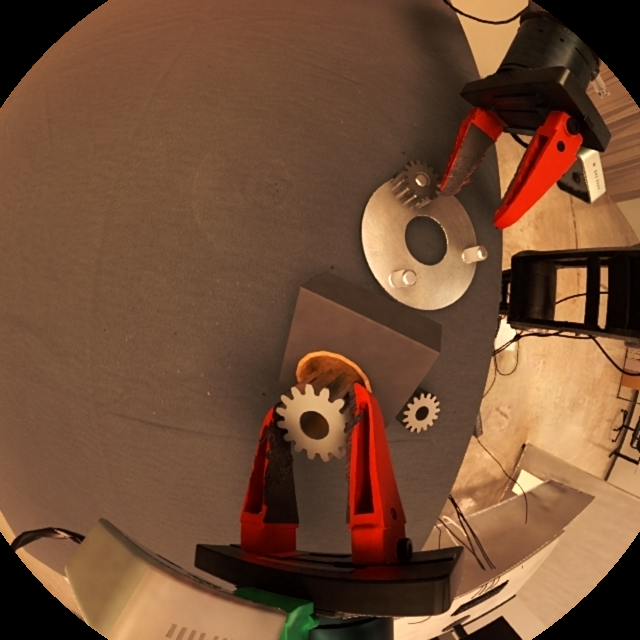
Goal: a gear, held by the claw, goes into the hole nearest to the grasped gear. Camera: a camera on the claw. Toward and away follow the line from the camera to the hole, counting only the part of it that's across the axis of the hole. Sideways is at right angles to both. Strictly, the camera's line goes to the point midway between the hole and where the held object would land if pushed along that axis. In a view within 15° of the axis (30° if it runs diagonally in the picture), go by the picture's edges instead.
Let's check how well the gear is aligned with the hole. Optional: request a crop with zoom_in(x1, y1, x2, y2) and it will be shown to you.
zoom_in(260, 330, 430, 500)
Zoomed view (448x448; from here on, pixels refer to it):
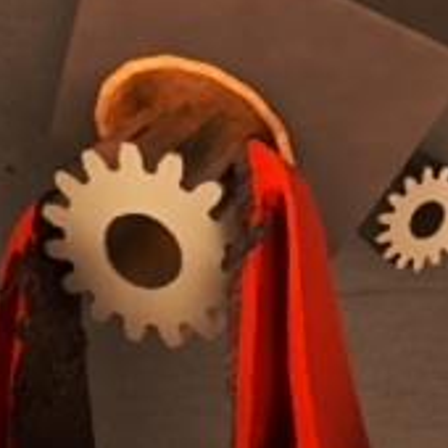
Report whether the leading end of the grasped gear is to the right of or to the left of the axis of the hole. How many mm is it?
6 mm right
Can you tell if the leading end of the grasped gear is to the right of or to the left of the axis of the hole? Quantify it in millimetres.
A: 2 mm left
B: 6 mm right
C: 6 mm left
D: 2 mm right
B
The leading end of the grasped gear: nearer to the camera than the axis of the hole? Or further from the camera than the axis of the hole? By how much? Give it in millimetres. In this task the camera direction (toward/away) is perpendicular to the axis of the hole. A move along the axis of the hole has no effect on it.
4 mm nearer
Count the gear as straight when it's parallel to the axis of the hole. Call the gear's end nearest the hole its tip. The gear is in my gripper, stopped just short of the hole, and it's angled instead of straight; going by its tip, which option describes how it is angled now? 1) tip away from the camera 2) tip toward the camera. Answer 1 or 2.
1
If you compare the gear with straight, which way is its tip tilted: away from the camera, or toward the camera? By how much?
Away from the camera, 18 degrees
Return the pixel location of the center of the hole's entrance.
[189, 147]
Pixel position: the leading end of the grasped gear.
[193, 197]
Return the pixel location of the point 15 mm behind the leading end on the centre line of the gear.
[165, 227]
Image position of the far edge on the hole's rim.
[159, 199]
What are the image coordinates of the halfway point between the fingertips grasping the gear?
[159, 190]
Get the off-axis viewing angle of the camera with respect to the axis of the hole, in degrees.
46
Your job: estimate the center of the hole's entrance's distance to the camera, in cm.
16.2 cm
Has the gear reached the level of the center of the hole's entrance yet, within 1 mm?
No
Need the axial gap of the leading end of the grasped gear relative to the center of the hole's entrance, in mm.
16
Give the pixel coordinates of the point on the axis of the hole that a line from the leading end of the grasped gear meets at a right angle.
[161, 192]
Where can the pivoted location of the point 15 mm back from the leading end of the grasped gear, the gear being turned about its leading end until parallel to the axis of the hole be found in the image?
[163, 246]
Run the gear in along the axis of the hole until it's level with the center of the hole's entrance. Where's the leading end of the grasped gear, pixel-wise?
[220, 151]
